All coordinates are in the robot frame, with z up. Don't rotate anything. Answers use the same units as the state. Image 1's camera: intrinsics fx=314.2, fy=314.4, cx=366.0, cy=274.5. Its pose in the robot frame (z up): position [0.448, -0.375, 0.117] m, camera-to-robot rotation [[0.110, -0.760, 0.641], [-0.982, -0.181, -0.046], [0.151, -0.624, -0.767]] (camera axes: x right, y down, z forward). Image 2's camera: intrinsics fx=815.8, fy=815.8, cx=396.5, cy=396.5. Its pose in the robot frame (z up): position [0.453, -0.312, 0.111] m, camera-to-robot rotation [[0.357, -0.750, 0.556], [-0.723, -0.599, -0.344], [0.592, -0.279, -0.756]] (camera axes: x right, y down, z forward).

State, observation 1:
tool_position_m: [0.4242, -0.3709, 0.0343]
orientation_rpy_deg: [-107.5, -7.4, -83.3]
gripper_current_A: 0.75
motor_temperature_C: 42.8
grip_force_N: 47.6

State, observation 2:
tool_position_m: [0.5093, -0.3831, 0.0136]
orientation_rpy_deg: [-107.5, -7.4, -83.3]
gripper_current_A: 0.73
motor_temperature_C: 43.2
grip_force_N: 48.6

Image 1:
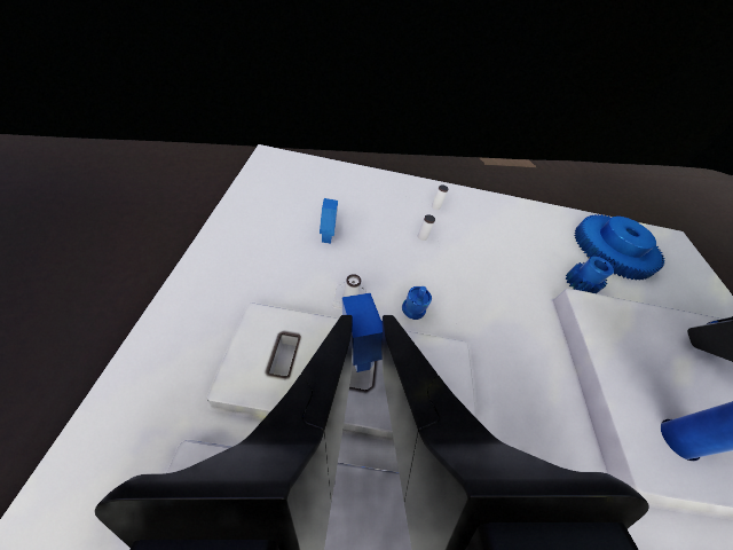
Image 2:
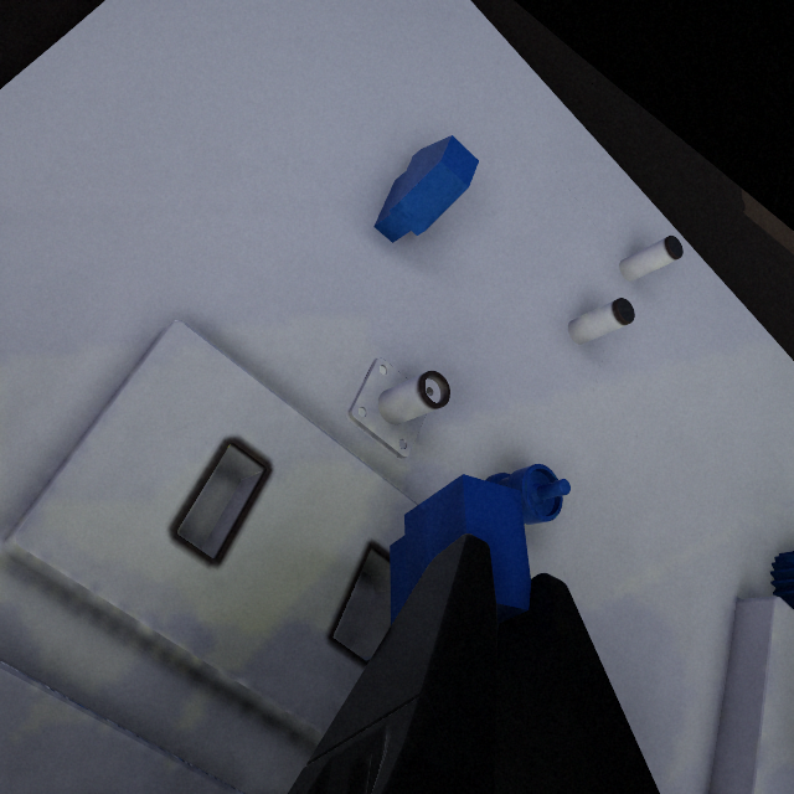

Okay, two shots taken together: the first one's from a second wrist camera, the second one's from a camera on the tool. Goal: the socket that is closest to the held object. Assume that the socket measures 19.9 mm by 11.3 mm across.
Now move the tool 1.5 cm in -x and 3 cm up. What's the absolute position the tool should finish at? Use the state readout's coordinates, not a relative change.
[0.4943, -0.3831, 0.0436]

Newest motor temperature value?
43.2 C

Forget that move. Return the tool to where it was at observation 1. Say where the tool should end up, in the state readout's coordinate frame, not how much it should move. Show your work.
Now at [0.5093, -0.3831, 0.0136]
Move by [-0.0851, 0.0122, 0.0207]
x: 0.5093 - 0.0851 = 0.4242
y: -0.3831 + 0.0122 = -0.3709
z: 0.0136 + 0.0207 = 0.0343
Answer: [0.4242, -0.3709, 0.0343]
